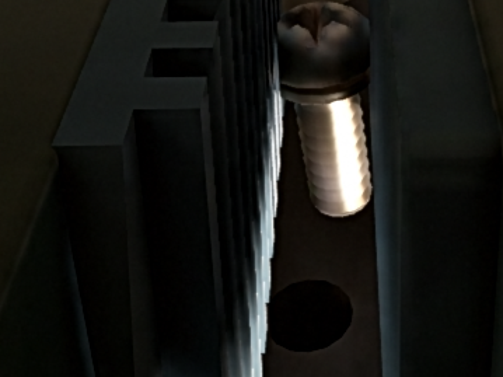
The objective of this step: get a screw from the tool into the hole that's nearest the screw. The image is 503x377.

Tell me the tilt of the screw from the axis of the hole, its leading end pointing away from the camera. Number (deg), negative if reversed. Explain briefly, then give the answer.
If it were straight, the screw would be seen about 44° from end-on
It's seen about 47° from end-on
Its tail end leans 47 - 44 = 3° further from the camera, so its leading end points nearer to the camera
=> -3
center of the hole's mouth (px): (308, 314)
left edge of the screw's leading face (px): (310, 201)
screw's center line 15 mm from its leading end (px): (317, 35)
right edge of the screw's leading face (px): (372, 191)
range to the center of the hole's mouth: 9.7 cm
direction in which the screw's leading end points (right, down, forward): [0.08, 0.80, 0.60]
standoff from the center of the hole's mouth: 12.8 mm
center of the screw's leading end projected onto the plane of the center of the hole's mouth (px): (356, 303)
